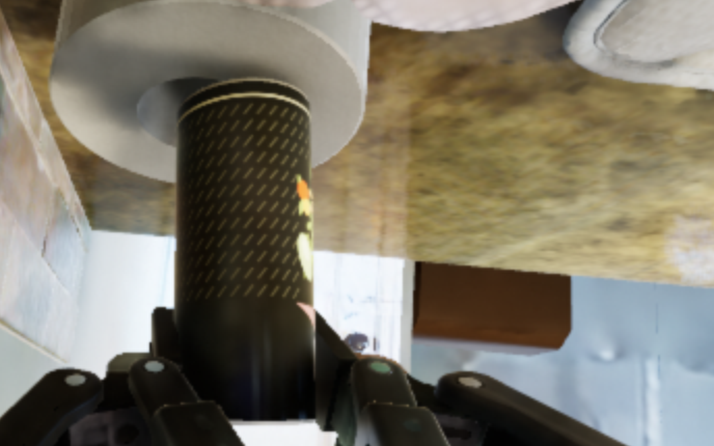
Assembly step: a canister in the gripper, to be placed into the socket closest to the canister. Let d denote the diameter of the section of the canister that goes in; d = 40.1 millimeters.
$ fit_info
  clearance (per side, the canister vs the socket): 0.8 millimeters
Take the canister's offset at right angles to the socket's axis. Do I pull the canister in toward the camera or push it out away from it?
Push it out away from the camera, 8.9 mm.

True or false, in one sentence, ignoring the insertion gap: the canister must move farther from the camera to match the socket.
True, it must move farther from the camera.

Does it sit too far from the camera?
No.

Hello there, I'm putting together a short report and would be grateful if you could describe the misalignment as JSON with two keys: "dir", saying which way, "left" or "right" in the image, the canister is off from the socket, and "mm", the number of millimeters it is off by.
{"dir": "right", "mm": 12.4}

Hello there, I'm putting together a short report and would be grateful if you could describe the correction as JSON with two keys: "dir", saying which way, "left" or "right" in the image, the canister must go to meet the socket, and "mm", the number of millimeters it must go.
{"dir": "left", "mm": 12.4}

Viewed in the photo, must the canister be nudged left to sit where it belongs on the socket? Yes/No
Yes

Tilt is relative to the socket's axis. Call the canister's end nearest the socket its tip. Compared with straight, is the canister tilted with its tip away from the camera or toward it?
It's tilted with its tip toward the camera.

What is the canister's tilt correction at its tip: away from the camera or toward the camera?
The tip needs 4° away from the camera.

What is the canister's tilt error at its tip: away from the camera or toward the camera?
The tip is off by 4° toward the camera.

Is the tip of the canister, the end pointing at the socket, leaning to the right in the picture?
No
